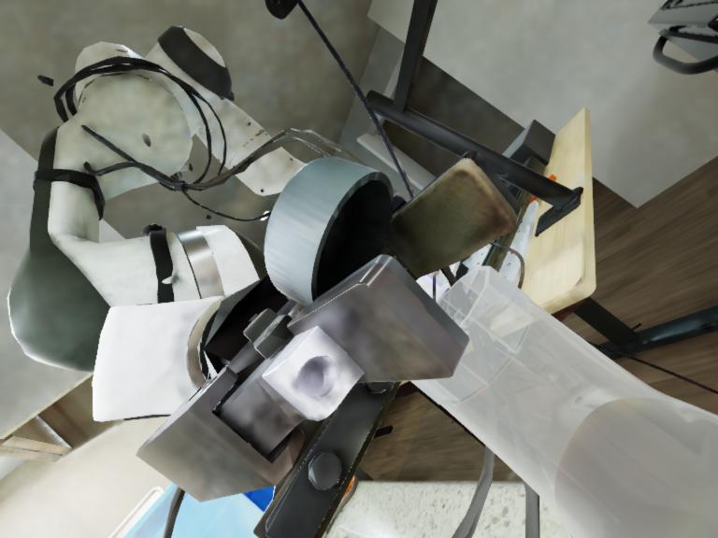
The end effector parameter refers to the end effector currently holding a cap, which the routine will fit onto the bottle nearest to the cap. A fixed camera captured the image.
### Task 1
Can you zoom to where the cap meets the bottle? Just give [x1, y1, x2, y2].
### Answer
[260, 110, 610, 460]
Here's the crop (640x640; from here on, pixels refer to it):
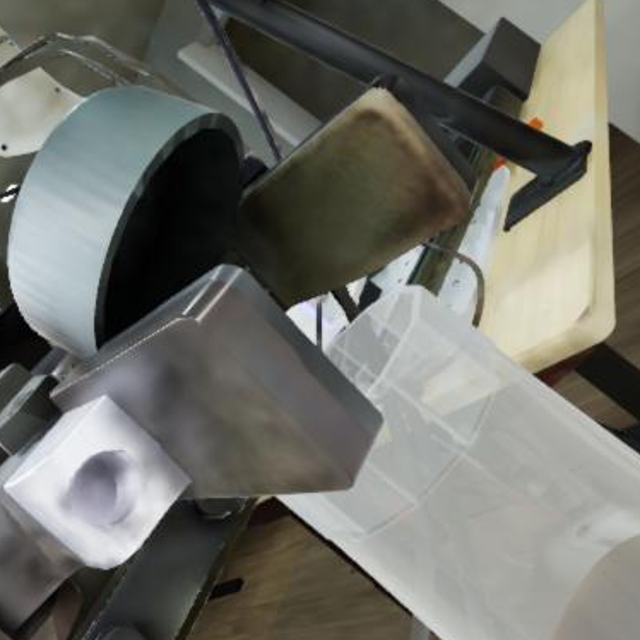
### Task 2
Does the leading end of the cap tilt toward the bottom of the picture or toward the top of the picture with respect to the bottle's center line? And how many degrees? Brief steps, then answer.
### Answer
Leading end at (181, 253)
10 mm back along its center line: (126, 230)
If it were straight, that would be at (129, 212)
The difference has a component of 16.1 px toward the bottom of the picture
At about 6.6 px/mm, that's 16.1 / 6.6 = 2.4 mm
Its tail end leans asin(2.4 / 10) = 14° that way, so its leading end points toward the top of the picture
Answer: Up, 14°
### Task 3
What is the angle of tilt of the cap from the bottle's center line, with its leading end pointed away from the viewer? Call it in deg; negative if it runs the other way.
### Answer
-17
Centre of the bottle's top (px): (331, 379)
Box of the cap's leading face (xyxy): [94, 112, 245, 378]
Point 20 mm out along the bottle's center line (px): (222, 292)
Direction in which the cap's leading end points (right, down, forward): [0.85, 0.39, -0.36]
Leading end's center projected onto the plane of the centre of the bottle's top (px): (334, 375)
